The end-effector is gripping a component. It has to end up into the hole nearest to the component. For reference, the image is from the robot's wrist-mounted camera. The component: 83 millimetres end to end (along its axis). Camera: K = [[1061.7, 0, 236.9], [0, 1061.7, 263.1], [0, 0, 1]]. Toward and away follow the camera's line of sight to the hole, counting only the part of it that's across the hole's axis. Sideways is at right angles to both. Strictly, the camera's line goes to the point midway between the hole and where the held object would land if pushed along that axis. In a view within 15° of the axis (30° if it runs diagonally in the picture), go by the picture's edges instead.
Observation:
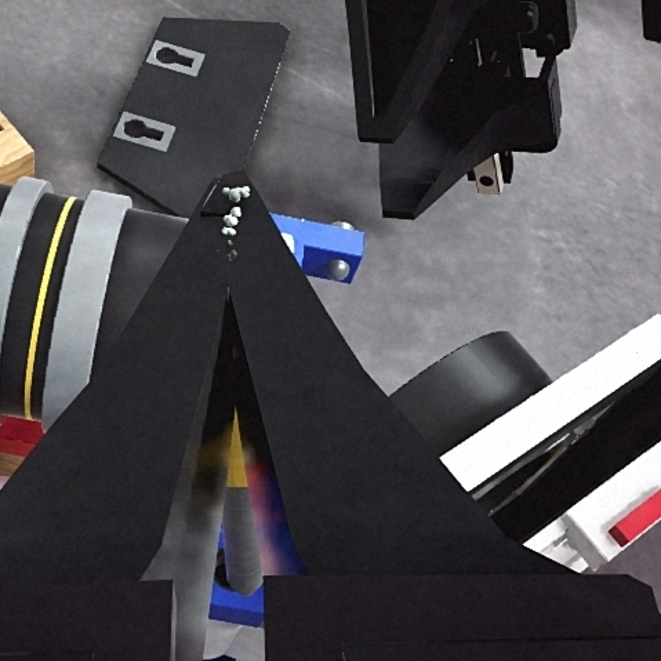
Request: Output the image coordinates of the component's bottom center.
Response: (246, 586)
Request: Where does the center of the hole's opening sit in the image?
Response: (233, 568)
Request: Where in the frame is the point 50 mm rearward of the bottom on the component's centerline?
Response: (237, 449)
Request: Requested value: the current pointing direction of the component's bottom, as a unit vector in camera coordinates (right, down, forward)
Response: [0.03, 0.65, 0.76]
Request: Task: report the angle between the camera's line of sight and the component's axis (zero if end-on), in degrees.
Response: 24°
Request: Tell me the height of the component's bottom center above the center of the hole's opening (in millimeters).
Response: 12 mm
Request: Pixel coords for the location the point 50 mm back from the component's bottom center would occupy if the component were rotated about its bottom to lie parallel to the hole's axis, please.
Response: (297, 480)
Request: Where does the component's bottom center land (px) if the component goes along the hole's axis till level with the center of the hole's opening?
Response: (236, 605)
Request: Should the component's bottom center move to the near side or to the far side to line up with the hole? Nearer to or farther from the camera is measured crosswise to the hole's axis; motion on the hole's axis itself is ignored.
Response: far side
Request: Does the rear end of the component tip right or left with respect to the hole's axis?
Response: left
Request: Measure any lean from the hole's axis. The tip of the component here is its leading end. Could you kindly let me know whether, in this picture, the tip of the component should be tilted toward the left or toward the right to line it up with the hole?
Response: The tip should be tilted toward the left.
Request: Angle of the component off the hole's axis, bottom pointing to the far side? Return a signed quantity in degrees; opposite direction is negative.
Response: -1
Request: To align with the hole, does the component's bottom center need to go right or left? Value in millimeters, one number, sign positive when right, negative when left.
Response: -4
